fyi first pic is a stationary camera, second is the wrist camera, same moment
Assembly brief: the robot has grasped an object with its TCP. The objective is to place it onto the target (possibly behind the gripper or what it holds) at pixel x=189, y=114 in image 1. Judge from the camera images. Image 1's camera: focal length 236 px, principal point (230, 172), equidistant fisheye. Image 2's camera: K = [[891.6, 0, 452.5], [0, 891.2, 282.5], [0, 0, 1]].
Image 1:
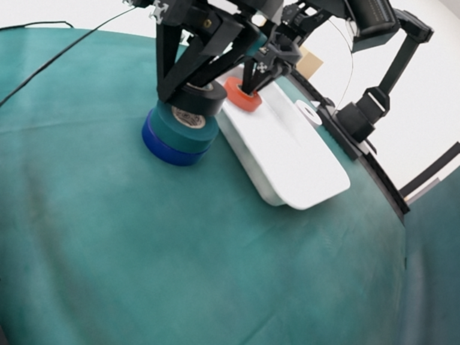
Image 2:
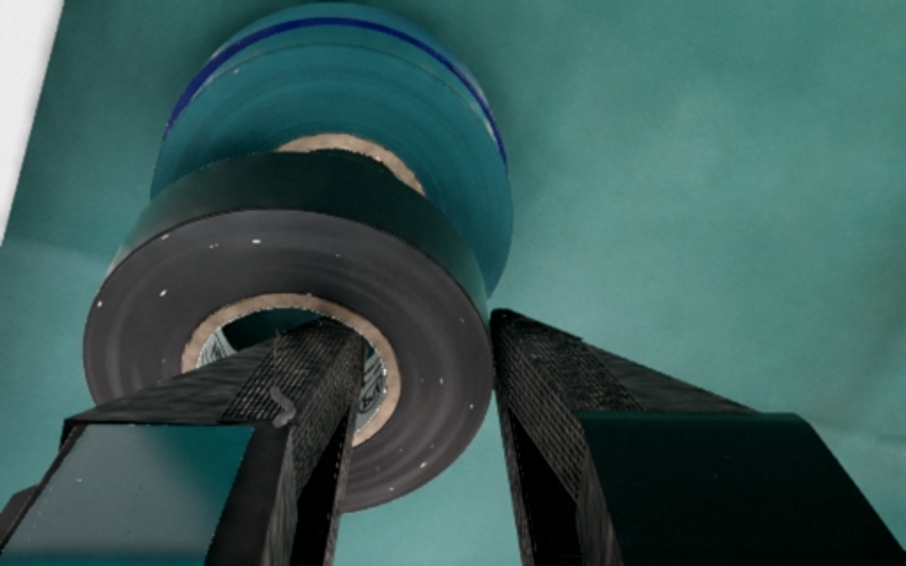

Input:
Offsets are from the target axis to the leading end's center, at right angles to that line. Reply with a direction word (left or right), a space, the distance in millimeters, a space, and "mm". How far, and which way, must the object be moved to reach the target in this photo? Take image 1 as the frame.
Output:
right 9.7 mm
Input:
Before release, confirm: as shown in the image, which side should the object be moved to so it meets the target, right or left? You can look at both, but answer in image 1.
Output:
Right
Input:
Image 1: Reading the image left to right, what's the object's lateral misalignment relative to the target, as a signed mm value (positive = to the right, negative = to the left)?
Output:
-9.7 mm
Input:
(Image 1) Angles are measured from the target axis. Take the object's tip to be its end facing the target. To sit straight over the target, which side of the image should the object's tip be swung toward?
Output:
Left
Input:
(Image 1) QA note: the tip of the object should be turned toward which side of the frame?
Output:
Left
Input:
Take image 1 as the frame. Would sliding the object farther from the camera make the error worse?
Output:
Yes
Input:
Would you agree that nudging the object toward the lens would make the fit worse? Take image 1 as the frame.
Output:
No
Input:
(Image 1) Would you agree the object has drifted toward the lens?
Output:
No
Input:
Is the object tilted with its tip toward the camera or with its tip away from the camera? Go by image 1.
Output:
It's tilted 5° with its tip toward the camera.
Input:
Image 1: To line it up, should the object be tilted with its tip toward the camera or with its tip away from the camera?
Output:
Tilt it 5° with its tip away from the camera.
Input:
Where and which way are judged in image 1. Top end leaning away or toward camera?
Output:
away
